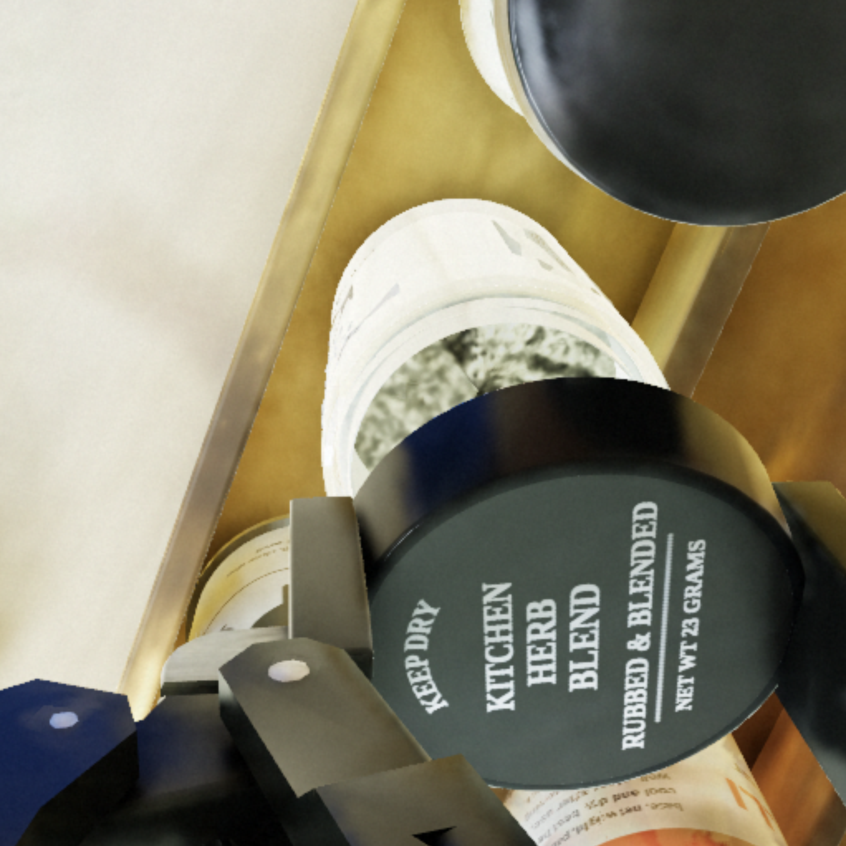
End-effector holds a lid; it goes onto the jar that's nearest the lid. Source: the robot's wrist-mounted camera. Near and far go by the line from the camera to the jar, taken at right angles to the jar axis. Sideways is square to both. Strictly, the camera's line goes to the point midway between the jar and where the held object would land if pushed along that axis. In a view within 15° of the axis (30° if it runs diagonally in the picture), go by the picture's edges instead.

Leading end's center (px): x=553, y=555
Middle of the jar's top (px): x=506, y=479
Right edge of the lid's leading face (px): x=773, y=494
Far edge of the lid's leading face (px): x=605, y=696
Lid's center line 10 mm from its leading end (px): x=568, y=616
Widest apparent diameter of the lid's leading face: 444 px
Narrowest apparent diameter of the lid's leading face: 324 px
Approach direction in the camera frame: [0.05, -0.32, 0.95]
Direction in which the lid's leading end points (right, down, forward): [-0.02, -0.63, 0.77]
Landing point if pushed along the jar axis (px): x=532, y=496

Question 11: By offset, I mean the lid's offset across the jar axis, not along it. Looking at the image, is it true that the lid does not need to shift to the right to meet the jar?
Yes

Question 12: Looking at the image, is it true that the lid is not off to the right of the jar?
No

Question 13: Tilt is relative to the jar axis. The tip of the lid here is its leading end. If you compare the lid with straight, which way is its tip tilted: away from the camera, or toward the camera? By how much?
Toward the camera, 21 degrees

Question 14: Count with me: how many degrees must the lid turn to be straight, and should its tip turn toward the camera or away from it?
21 degrees, away from the camera.

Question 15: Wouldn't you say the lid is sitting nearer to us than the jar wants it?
No

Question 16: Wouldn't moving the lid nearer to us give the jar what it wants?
Yes
